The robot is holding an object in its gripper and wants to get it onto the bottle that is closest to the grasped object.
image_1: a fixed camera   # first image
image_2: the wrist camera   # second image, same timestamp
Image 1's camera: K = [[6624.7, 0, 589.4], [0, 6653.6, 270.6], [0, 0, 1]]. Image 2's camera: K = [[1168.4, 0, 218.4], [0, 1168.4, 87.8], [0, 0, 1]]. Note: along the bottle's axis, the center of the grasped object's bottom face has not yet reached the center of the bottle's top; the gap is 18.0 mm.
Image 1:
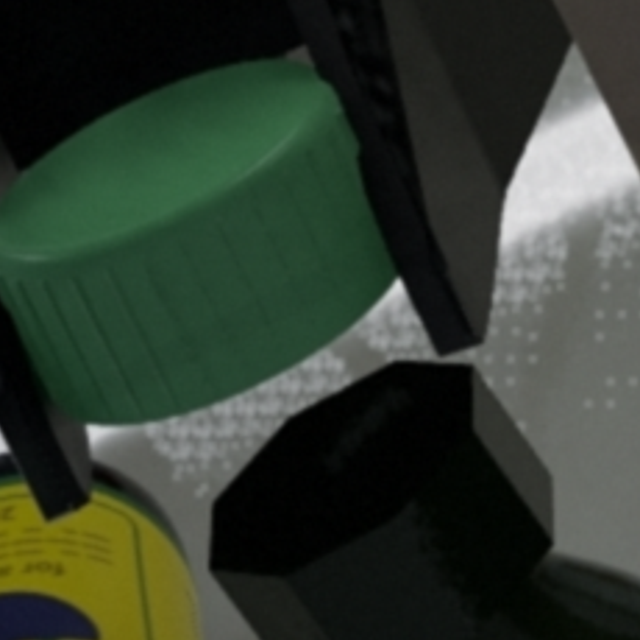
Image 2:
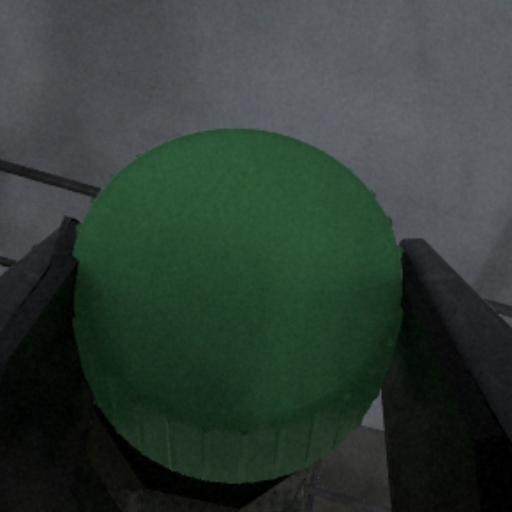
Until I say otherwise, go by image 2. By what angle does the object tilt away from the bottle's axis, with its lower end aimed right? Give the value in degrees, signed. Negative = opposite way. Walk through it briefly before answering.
Lower end at (234, 330)
10 mm back along its center line: (235, 293)
If it were straight, that would be at (246, 287)
The difference has a component of 9.2 px left
At about 8.93 px/mm, that's 9.2 / 8.93 = 1.0 mm
Its upper end leans asin(1.0 / 10) = 6° that way, so its lower end points right
So: +6
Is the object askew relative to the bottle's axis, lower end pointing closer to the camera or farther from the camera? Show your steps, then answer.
If it were straight, the object would be seen about 30° from end-on
It's seen about 24° from end-on
Its upper end leans 30 - 24 = 6° closer to the camera, so its lower end points farther from the camera
So: Farther
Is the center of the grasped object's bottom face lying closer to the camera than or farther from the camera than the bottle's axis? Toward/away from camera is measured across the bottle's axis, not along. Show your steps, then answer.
Image 2: lower end at (234, 330), bottle at (213, 391)
Image 1: lower end at (235, 319), bottle at (337, 466)
Let g be the gap along the axis, d the offset away from image 2's camera, and s the offset to the right in image 2
s ≈ 0.3 mm
In image 2 it looks 7.4 mm out along the axis: 0.45 g + 0.89 d = 7.4
In image 1 it looks 16.6 mm out along the axis: 0.9 g - 0.4 d + 0.17 s = 16.6
Solving: g = 18.0 mm, d = -0.8 mm
So: Closer
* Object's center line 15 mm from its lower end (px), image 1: (166, 182)
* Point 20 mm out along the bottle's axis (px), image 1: (225, 307)
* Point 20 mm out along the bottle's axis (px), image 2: (235, 316)
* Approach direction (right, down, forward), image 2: [-0.13, 0.64, 0.75]
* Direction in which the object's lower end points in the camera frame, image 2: [-0.01, 0.59, 0.81]
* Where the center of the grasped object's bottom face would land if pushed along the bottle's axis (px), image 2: (214, 398)
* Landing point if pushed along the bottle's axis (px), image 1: (336, 462)
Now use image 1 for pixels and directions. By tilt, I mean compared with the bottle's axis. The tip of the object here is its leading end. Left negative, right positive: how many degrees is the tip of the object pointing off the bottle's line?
-8°
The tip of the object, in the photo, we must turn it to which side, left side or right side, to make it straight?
right
